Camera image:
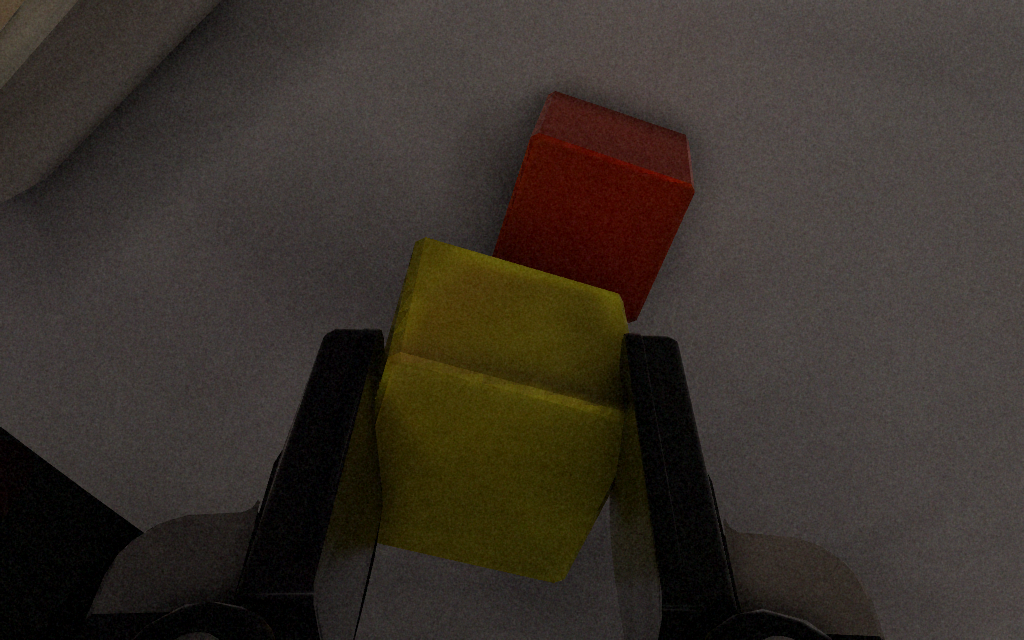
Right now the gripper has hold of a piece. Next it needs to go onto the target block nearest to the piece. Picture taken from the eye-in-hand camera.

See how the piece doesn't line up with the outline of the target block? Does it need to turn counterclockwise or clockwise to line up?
counterclockwise
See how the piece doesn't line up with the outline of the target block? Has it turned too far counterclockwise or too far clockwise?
clockwise
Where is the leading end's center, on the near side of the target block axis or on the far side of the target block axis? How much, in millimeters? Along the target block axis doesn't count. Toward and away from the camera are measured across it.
far side, 6.5 mm
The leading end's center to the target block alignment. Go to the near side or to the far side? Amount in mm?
near side, 6.5 mm
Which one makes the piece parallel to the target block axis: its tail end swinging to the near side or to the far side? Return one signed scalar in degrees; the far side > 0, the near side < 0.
-2
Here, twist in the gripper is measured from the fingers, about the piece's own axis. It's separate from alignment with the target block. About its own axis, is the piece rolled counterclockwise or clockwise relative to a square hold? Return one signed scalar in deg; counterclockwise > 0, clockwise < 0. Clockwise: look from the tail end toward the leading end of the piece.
-16
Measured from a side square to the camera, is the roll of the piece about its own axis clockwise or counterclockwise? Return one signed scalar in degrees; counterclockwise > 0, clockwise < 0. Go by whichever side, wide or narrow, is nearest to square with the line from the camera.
-15
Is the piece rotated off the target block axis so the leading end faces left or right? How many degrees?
left, 8°
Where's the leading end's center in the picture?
(492, 347)
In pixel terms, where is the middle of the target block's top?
(586, 234)
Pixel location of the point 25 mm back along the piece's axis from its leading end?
(486, 466)
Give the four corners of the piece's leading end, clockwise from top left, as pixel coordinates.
(418, 232), (627, 293), (554, 444), (369, 397)
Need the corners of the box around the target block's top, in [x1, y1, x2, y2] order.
[484, 130, 698, 328]
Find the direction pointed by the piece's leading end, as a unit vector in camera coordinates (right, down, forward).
[0.01, -0.55, 0.83]
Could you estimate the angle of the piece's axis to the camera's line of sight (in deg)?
36°
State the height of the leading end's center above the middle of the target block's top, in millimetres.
32.1 mm
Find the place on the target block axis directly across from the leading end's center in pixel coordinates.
(570, 327)
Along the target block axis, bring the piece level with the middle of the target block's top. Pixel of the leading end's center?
(522, 253)
